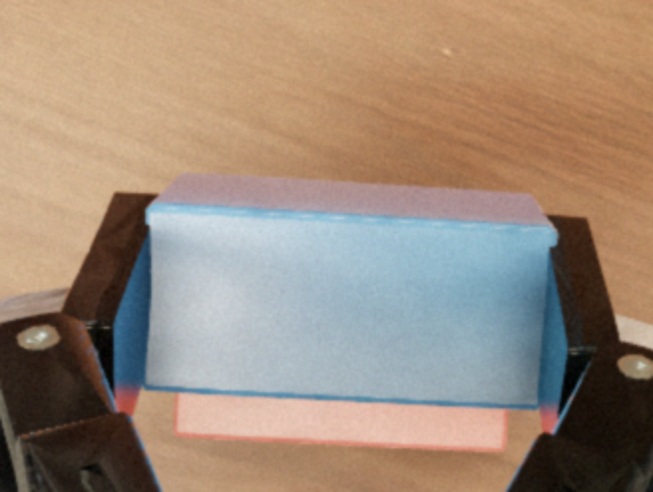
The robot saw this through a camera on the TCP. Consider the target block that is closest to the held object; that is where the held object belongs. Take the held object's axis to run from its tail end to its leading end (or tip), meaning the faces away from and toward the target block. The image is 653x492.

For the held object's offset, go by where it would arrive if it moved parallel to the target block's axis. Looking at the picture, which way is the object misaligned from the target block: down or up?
Up
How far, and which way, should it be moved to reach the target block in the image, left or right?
2 mm left
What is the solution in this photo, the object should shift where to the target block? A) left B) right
A
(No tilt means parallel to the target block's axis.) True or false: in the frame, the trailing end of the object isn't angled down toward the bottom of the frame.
False
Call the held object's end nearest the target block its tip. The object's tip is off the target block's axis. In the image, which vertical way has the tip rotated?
Up
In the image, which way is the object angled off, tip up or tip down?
Tip up
